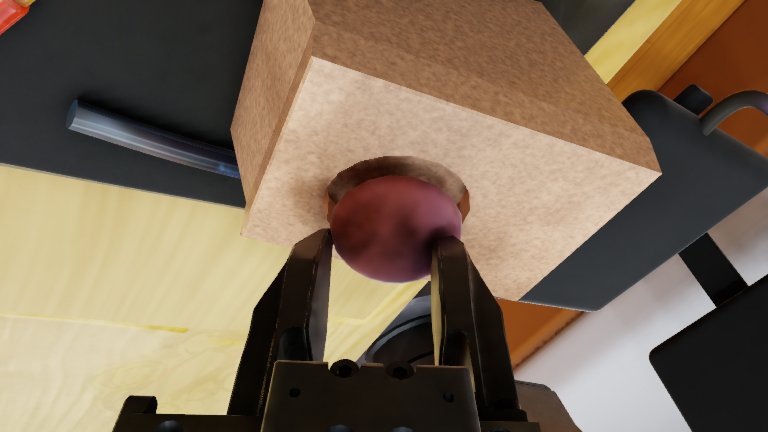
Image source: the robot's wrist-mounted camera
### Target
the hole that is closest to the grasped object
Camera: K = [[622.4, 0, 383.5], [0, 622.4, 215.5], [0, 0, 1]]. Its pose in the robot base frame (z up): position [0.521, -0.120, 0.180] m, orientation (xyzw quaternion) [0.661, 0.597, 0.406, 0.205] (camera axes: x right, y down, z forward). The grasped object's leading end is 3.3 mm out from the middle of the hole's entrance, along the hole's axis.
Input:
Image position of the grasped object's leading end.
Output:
(396, 222)
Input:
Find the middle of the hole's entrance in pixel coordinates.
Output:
(396, 207)
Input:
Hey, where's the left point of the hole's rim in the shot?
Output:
(322, 207)
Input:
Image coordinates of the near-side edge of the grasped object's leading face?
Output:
(395, 172)
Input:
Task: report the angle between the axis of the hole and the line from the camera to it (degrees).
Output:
50.6
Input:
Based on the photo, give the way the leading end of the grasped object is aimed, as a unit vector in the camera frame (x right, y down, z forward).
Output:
[0.01, -0.67, 0.74]
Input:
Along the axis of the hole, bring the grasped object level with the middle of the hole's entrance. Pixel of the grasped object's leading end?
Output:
(396, 214)
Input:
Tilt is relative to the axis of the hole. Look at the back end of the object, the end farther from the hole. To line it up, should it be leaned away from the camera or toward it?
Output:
Away
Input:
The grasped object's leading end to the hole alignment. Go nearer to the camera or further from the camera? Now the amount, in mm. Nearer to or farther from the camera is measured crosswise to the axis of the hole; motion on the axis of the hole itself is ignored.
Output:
3.4 mm nearer
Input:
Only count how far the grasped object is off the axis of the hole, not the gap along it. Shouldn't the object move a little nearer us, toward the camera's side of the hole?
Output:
Yes
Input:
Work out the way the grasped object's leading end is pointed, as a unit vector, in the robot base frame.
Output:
[0.16, 0.31, -0.94]
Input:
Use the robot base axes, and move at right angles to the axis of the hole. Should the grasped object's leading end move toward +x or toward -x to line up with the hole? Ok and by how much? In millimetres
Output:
3.4 mm -x
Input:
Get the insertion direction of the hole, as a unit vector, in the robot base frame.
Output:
[0.00, 0.30, -0.95]
